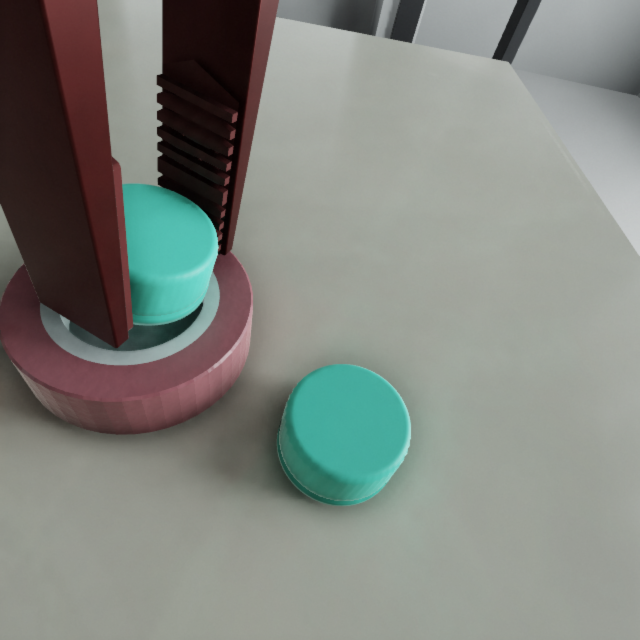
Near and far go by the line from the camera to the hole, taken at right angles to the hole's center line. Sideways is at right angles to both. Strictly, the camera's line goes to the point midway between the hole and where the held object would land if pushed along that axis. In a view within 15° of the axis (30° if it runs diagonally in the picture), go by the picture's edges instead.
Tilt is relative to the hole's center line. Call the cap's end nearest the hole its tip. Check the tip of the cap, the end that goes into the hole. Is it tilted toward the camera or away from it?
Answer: Away from it
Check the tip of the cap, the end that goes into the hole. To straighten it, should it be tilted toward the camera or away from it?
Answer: Toward the camera
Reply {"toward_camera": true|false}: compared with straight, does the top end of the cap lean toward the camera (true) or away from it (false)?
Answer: {"toward_camera": true}
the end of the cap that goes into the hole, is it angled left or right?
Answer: left
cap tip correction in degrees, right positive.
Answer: 12
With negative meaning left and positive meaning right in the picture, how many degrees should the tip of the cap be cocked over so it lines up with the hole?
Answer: 12°
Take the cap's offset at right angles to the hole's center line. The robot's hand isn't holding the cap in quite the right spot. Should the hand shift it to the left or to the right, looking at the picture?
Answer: It should shift it to the left.
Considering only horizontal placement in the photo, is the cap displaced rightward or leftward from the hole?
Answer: It's displaced rightward.
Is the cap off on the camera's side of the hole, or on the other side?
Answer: the other side
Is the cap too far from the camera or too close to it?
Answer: Too far from the camera, by 3.0 mm.
